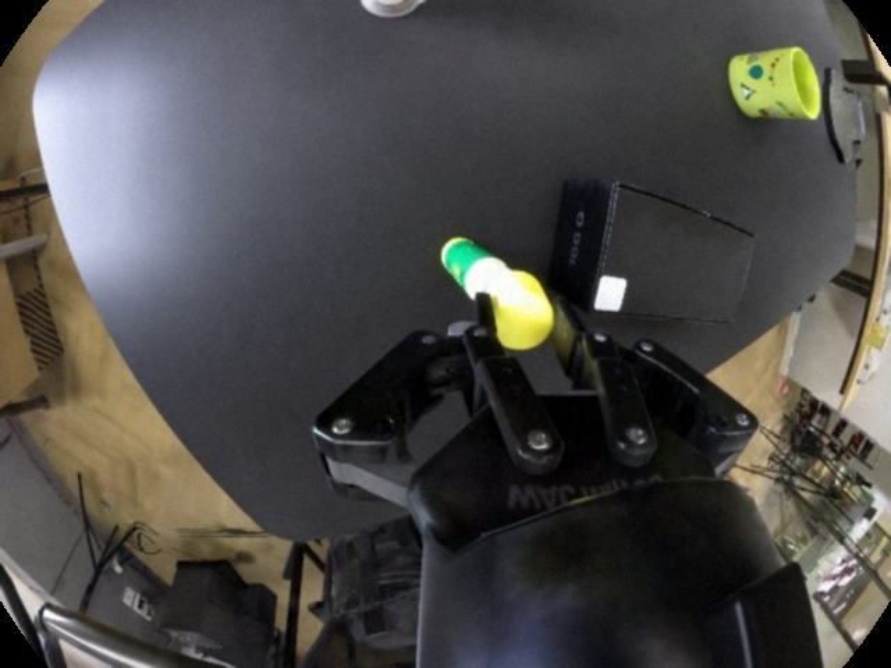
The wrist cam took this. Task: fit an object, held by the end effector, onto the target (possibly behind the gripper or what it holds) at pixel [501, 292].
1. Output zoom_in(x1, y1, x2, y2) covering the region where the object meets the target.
zoom_in(460, 210, 600, 350)
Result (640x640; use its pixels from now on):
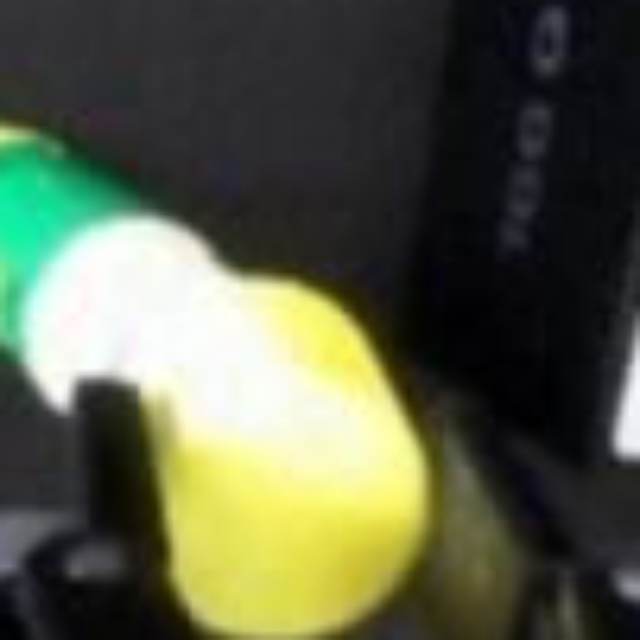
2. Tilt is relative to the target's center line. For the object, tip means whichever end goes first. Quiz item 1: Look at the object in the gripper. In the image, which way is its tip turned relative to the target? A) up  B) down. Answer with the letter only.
A
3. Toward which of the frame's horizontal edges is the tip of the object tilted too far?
Toward the top edge
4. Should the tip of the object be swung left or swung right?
It should be swung left.
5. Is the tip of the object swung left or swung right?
It's swung right.
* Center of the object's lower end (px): (250, 403)
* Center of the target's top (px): (190, 380)
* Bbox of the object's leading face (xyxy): [120, 278, 378, 520]
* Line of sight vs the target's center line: 25.3°
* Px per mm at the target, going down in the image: 8.0
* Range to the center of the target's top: 19.7 cm
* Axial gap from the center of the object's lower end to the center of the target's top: 8.0 mm
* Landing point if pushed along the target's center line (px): (227, 383)
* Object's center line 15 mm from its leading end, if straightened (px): (298, 445)
